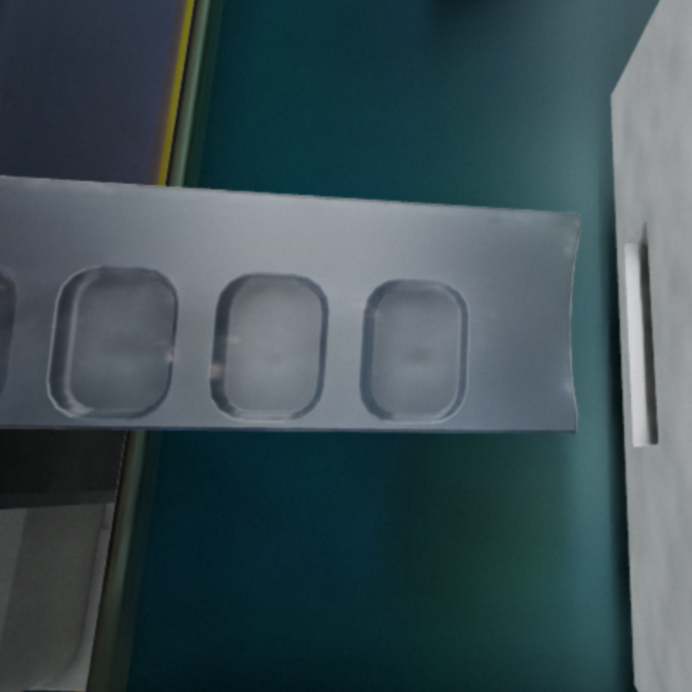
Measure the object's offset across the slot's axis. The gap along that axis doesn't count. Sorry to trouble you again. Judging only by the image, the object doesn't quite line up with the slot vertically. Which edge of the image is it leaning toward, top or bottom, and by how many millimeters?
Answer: Top, 1.5 mm
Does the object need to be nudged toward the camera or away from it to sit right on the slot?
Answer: Away from it
